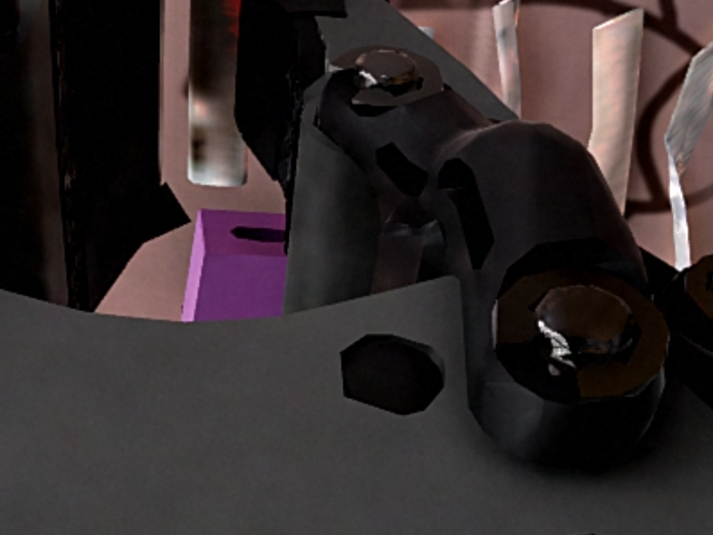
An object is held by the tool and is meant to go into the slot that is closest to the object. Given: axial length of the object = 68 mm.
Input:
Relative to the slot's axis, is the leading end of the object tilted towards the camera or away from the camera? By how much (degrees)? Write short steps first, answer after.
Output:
If it were straight, the object would be seen about 56° from end-on
It's seen about 50° from end-on
Its rear end leans 56 - 50 = 6° towards the camera, so its leading end points away from the camera
Answer: Away, 6 degrees
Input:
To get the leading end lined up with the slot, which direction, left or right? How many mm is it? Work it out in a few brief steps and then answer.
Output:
Leading end at [217, 182], slot at [262, 234]
Gap along the axis ≈ 8.6 mm
Pushed straight in, it lands at [209, 228]
Its miss has a component of 53.1 px left
Scale that way ≈ 6.67 px/mm
Offset = 53.1 / 6.67 = 8.0 mm
Answer: Right, 8.0 mm
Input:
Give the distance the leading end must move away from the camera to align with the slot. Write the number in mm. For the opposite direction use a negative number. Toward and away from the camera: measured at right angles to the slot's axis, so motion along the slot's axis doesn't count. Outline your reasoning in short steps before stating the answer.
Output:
Leading end at [217, 182], slot at [262, 234]
Gap along the axis ≈ 8.6 mm
Pushed straight in, it lands at [209, 228]
Its miss has a component of 3.0 px towards the camera
Scale that way ≈ 3.84 px/mm
Offset = 3.0 / 3.84 = 0.8 mm
Answer: +0.8
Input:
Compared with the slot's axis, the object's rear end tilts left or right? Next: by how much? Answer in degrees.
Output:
Left, 5 degrees
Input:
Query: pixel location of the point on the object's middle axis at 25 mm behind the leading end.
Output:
[224, 39]
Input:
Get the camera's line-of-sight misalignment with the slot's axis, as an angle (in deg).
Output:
54 degrees
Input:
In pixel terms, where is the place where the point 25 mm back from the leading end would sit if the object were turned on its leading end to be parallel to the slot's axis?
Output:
[242, 31]
